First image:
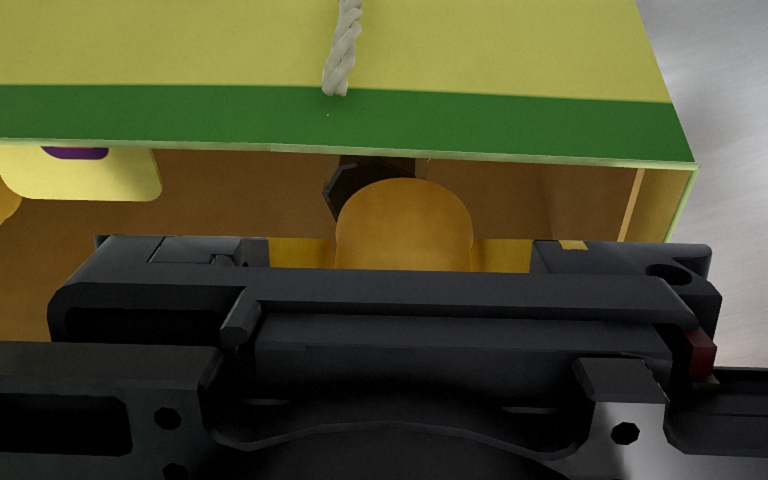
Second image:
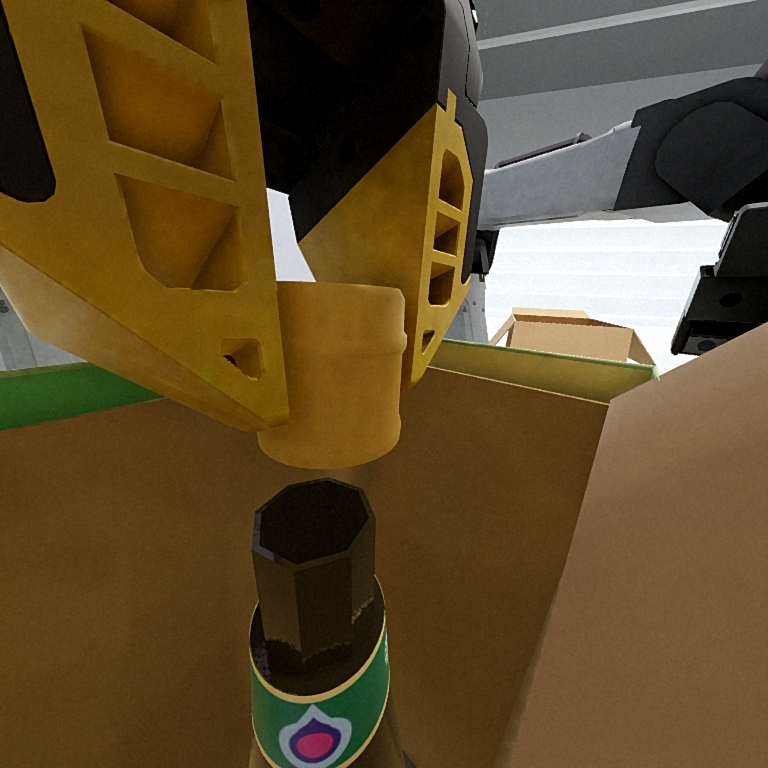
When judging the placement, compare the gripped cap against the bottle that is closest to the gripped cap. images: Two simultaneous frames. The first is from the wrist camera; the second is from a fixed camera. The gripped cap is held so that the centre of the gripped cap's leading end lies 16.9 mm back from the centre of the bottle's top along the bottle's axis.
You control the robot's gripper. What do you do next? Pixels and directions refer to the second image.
Move the gripped cap 5 mm left and 9 mm toward the camera. Then guide it straight on.
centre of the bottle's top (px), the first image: x=374, y=199
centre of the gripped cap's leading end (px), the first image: x=404, y=230
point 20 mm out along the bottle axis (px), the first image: x=368, y=250
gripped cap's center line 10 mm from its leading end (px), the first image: x=403, y=259
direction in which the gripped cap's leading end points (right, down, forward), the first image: [0.04, -0.69, 0.73]
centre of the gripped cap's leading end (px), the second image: x=332, y=430
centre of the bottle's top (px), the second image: x=315, y=514
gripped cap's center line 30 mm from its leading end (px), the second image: x=330, y=305
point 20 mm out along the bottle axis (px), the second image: x=311, y=438
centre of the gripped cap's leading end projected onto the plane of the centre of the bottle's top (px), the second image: x=333, y=487
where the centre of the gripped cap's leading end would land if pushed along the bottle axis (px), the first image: x=407, y=187

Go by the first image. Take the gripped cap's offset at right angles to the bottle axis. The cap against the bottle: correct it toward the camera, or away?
away

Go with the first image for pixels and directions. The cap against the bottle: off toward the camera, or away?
toward the camera
